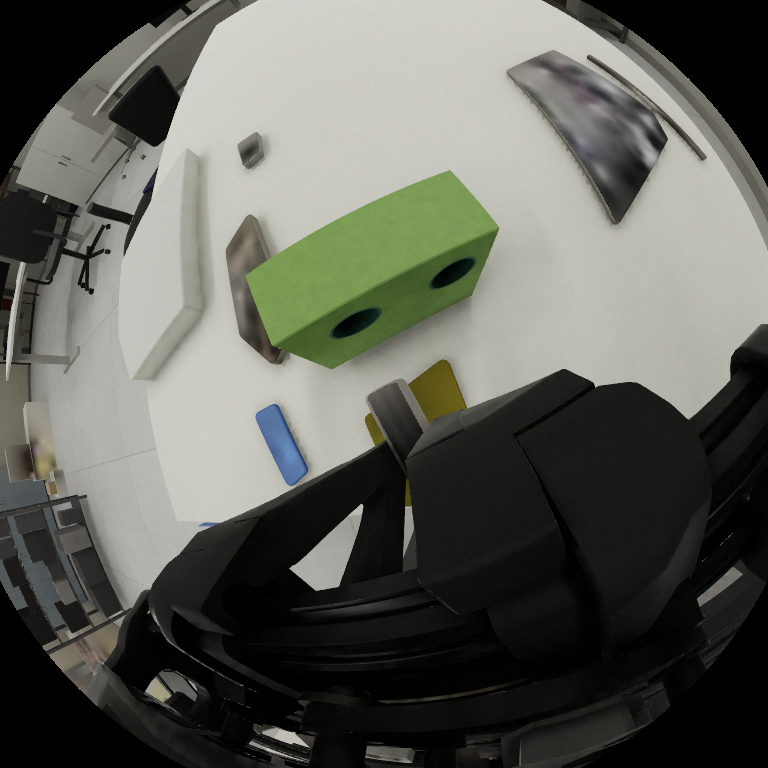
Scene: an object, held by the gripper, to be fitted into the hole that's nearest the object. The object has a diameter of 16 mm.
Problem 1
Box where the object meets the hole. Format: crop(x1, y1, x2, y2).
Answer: crop(220, 230, 470, 480)
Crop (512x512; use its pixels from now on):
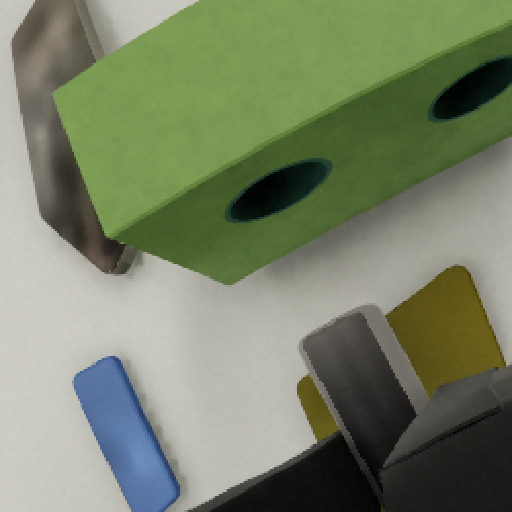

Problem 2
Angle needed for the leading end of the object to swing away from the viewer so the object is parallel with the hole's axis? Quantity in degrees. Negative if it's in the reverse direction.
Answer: 2

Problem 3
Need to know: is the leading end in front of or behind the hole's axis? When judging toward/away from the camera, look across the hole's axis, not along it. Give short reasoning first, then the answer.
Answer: Leading end at (334, 321), hole at (279, 192)
Gap along the axis ≈ 29.3 mm
Pushed straight in, it lands at (260, 179)
Its miss has a component of 19.5 px toward the viewer
Scale that way ≈ 1.83 px/mm
Offset = 19.5 / 1.83 = 10.7 mm
So: In front
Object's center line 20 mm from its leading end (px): (389, 423)
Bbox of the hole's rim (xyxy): [230, 161, 326, 220]
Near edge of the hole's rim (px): (270, 174)
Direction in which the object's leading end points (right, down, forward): [-0.47, -0.88, 0.09]
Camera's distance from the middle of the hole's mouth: 12.2 cm
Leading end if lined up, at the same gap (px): (347, 322)
